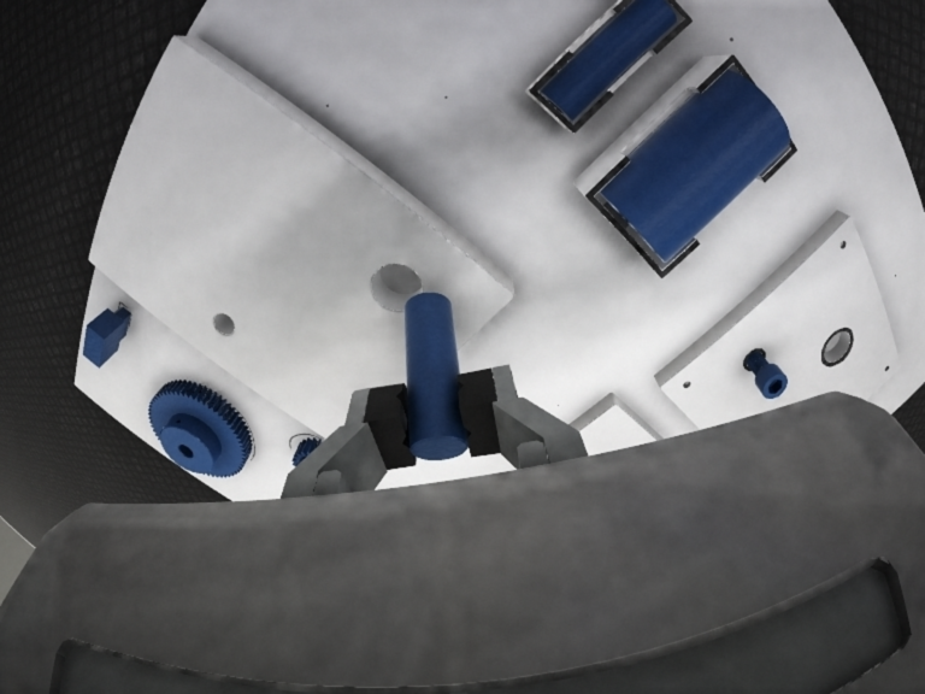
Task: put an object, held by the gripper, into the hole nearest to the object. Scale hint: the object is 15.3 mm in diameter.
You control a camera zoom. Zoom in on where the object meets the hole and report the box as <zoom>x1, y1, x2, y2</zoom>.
<zoom>340, 220, 580, 460</zoom>
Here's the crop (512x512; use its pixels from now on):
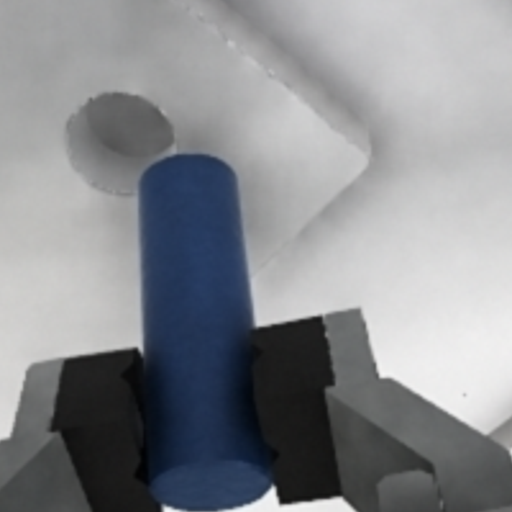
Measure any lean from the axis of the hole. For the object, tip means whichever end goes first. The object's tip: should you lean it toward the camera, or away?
away
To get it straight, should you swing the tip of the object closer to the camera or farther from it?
farther
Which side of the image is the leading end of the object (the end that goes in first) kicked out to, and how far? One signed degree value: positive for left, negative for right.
15°
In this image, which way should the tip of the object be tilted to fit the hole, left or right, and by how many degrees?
Right, 15 degrees
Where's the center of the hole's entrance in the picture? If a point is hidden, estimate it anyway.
(120, 145)
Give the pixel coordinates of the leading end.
(187, 186)
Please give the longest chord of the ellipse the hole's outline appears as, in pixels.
112
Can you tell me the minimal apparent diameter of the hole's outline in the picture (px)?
100
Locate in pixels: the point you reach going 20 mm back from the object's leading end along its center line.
(196, 295)
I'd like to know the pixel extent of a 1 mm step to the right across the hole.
6.3
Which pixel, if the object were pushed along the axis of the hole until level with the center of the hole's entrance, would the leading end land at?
(193, 165)
